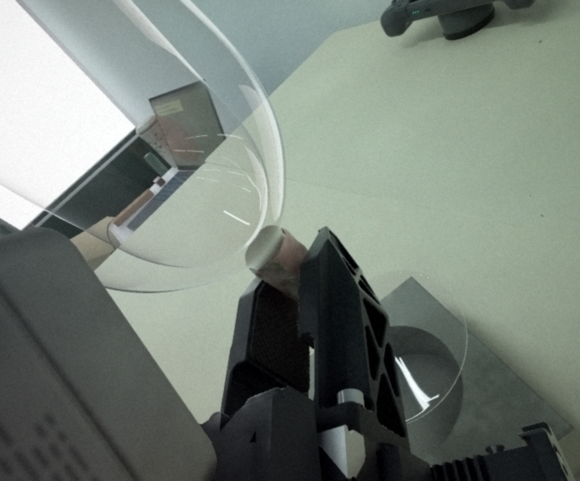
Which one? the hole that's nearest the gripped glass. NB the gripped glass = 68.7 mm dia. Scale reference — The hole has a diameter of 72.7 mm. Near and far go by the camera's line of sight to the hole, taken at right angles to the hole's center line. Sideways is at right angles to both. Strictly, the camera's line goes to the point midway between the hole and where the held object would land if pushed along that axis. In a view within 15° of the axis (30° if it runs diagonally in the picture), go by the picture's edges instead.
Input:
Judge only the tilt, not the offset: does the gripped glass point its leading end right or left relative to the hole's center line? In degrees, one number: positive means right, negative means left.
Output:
8
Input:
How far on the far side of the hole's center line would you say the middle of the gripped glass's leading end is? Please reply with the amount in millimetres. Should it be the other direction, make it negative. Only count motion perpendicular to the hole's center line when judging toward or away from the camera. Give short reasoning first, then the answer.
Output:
Leading end at [386, 342], hole at [388, 388]
Gap along the axis ≈ 43.5 mm
Pushed straight in, it lands at [422, 386]
Its miss has a component of 20.7 px toward the camera
Scale that way ≈ 1.87 px/mm
Offset = 20.7 / 1.87 = 11.1 mm
=> -11.1
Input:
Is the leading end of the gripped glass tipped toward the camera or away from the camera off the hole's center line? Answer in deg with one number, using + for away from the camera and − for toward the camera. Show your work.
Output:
If it were straight, the gripped glass would be seen about 37° from end-on
It's seen about 37° from end-on
Its tail end leans 37 - 37 = 0°
=> 0
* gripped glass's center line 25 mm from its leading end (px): [354, 317]
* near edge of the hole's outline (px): [437, 447]
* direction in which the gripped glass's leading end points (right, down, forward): [0.62, 0.53, 0.58]
